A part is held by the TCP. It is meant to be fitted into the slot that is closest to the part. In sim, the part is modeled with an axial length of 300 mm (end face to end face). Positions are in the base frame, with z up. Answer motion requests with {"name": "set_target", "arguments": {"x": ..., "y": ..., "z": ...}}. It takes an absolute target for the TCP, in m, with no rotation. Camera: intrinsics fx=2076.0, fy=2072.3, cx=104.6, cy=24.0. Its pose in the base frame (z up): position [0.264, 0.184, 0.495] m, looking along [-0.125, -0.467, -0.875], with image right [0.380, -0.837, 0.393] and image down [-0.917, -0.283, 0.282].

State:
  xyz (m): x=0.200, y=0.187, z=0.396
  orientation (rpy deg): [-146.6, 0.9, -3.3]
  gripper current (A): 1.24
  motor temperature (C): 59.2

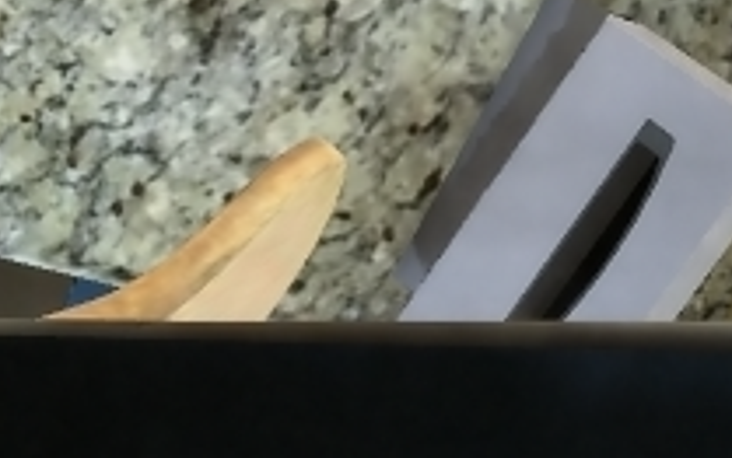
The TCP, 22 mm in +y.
{"name": "set_target", "arguments": {"x": 0.200, "y": 0.209, "z": 0.396}}

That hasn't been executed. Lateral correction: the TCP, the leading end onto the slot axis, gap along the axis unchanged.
{"name": "set_target", "arguments": {"x": 0.201, "y": 0.187, "z": 0.396}}

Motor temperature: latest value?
59.2 C
